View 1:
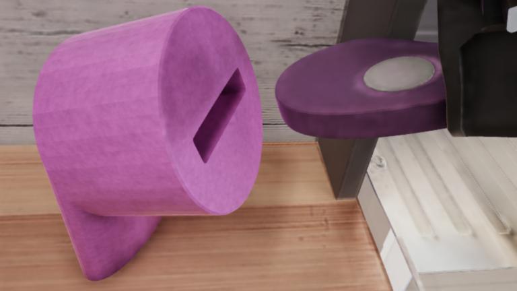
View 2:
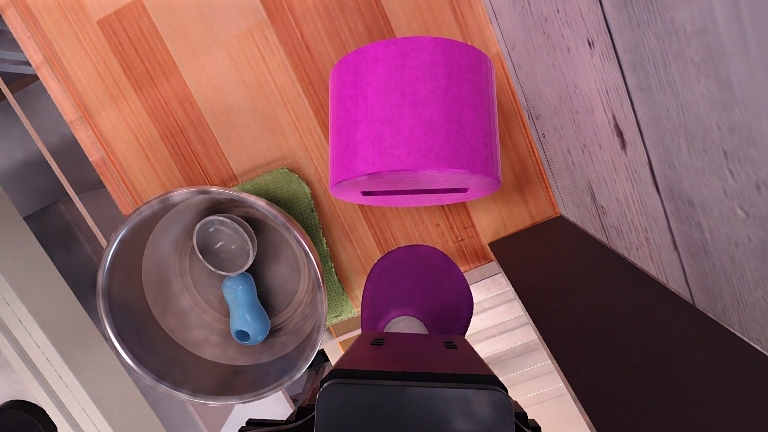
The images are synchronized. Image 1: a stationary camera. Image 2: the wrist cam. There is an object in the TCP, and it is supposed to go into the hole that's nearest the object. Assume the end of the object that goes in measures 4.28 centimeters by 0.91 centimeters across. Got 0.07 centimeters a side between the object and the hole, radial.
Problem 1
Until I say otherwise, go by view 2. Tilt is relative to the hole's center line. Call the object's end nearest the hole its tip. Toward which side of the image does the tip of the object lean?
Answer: Right

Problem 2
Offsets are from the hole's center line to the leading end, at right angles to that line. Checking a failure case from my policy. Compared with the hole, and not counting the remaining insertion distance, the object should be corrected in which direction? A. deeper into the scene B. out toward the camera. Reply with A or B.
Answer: A

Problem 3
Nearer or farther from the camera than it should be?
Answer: nearer
